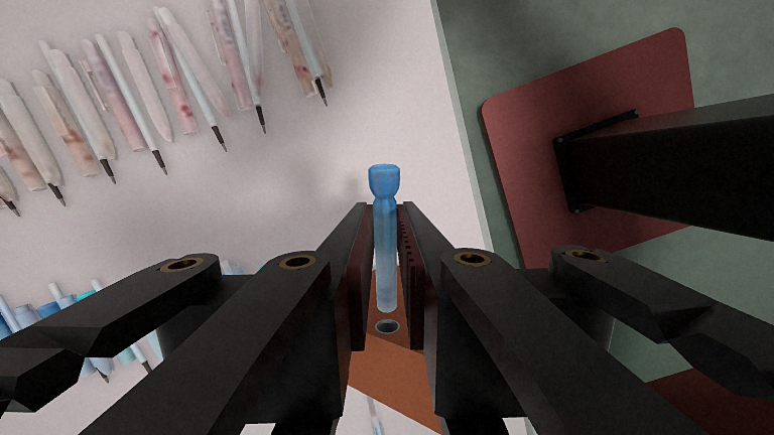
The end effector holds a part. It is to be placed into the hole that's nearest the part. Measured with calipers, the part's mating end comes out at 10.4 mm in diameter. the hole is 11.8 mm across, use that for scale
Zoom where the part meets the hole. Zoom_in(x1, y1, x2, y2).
zoom_in(310, 240, 450, 380)
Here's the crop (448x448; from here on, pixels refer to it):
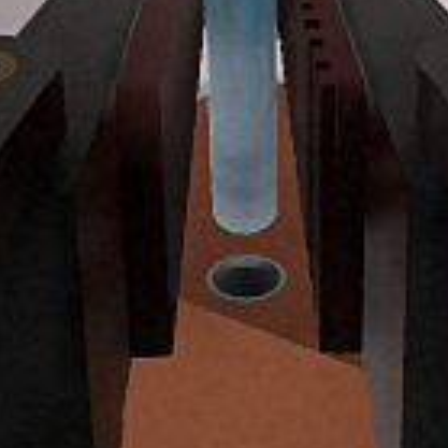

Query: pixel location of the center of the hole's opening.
(246, 277)

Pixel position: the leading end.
(244, 210)

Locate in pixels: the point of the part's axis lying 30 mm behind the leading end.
(241, 57)

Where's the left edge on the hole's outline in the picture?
(211, 278)

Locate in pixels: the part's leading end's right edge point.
(276, 209)

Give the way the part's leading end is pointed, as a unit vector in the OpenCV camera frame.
[0.02, 0.91, 0.40]

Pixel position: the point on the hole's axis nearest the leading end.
(244, 202)

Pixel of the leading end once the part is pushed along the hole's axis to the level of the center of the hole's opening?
(246, 285)

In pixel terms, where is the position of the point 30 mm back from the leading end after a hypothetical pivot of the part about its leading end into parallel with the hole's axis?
(240, 39)

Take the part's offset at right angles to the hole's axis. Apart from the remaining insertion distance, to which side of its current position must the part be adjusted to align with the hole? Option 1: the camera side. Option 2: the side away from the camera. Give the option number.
2

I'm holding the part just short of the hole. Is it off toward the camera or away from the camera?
It's off toward the camera.

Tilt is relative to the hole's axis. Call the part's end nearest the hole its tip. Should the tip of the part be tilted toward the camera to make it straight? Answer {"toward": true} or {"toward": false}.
{"toward": true}

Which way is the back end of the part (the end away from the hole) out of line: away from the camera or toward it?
Toward it

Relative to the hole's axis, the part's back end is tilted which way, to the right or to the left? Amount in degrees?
0 deg
